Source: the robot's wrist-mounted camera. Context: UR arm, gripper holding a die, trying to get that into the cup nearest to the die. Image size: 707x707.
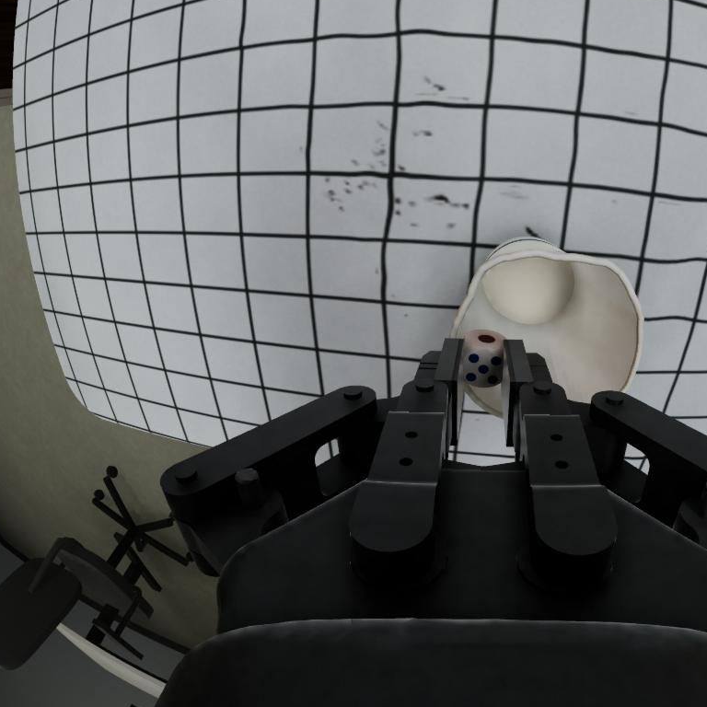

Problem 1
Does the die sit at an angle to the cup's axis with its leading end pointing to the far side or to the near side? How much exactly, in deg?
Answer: 1° to the far side

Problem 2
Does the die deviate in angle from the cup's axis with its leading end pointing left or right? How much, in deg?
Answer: 0°

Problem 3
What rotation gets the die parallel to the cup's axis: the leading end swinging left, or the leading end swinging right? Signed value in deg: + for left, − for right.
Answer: 0
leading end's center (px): (483, 347)
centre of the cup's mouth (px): (552, 343)
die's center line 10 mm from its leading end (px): (483, 360)
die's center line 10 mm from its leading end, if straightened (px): (483, 361)
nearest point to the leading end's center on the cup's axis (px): (553, 345)
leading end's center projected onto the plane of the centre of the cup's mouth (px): (483, 346)
